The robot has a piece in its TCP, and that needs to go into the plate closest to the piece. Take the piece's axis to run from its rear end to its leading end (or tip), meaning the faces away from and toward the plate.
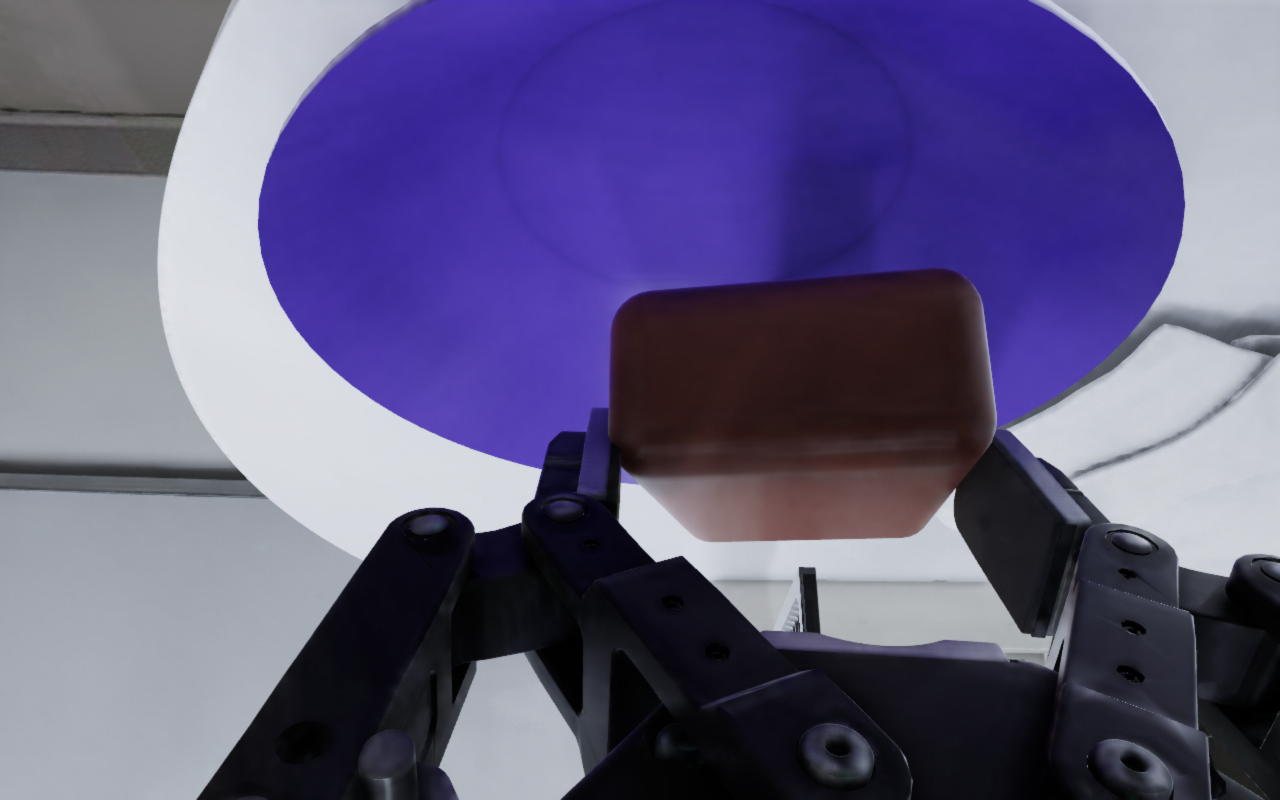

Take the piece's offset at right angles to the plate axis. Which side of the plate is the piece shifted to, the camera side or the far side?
The camera side, 4 mm.
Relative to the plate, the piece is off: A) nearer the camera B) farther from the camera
A
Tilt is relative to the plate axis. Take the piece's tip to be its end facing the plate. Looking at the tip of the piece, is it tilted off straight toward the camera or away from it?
Toward
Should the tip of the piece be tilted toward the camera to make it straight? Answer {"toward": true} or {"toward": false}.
{"toward": false}
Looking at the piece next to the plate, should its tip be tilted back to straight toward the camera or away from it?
Its tip should be tilted back away from the camera.
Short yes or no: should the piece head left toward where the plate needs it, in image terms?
Yes
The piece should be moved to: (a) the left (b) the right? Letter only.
a
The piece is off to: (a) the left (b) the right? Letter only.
b
